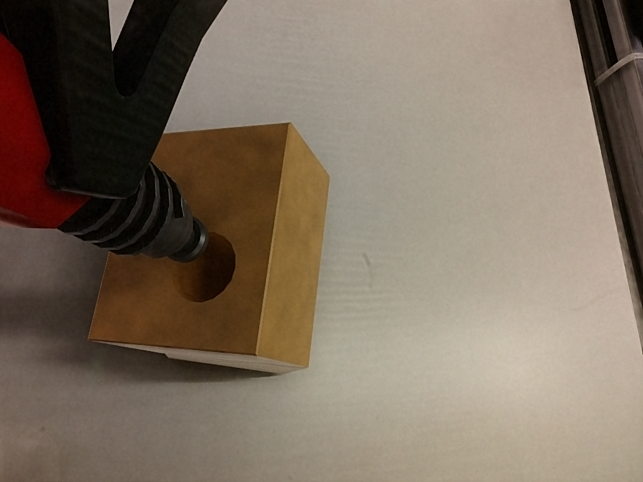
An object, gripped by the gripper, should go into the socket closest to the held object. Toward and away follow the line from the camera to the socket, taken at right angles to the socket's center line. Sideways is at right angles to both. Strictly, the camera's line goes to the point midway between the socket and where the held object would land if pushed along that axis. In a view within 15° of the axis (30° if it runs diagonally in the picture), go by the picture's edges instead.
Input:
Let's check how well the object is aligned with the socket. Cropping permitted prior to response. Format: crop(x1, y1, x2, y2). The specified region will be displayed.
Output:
crop(0, 82, 400, 482)
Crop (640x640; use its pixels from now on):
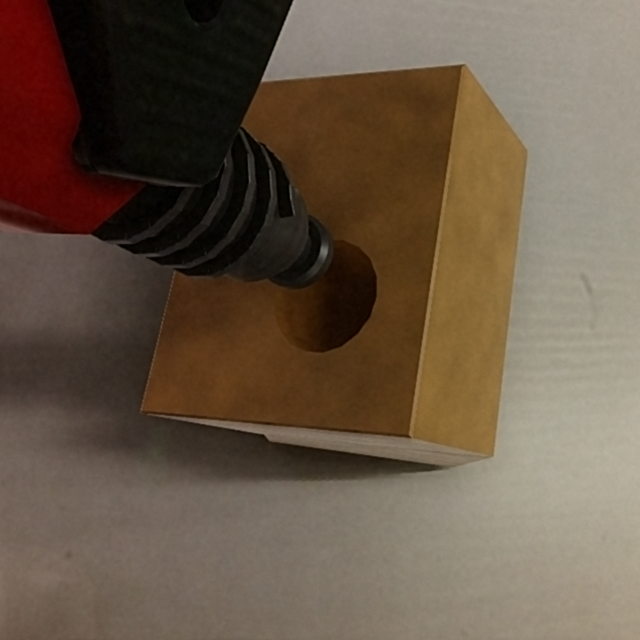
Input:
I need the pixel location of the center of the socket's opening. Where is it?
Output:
(324, 294)
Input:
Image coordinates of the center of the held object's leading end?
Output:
(301, 254)
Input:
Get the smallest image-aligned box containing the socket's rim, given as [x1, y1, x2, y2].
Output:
[275, 240, 376, 352]
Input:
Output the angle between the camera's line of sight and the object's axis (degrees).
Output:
34 degrees
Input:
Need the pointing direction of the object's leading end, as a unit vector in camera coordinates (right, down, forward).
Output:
[0.24, 0.29, 0.93]
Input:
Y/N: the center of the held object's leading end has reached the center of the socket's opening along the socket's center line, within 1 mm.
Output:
No
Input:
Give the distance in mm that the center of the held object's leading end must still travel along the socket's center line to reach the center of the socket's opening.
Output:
17 mm
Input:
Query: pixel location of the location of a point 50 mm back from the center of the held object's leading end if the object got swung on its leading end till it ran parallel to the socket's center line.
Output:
(26, 103)
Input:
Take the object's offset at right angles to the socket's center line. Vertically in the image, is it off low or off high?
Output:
High
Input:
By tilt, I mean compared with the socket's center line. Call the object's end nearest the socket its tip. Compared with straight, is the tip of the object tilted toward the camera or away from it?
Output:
The tip is tilted 5° away from the camera.
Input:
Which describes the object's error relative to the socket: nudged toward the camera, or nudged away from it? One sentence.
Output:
It's nudged toward the camera.
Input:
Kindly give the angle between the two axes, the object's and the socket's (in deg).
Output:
5 degrees
